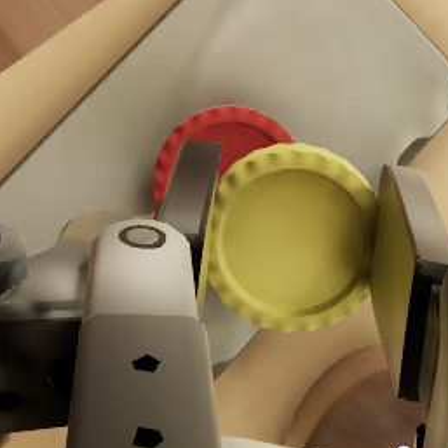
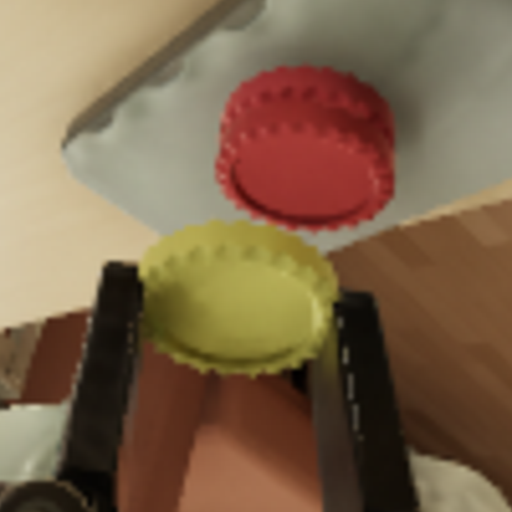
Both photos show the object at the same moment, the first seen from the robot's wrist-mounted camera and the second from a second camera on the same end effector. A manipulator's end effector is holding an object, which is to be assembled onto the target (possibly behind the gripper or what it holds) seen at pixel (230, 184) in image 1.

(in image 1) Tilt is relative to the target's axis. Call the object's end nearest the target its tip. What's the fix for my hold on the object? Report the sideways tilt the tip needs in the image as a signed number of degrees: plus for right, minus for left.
-7°
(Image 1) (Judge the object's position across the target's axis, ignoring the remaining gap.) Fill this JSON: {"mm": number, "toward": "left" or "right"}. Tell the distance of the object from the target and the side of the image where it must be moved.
{"mm": 8.9, "toward": "left"}
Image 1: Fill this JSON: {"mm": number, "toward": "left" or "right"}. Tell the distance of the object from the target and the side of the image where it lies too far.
{"mm": 8.9, "toward": "right"}
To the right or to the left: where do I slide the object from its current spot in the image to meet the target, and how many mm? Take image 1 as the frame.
To the left, 8.9 mm
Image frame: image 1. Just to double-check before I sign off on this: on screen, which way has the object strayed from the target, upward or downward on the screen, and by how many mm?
Downward, 4.5 mm
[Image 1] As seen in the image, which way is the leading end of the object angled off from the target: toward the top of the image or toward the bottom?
top
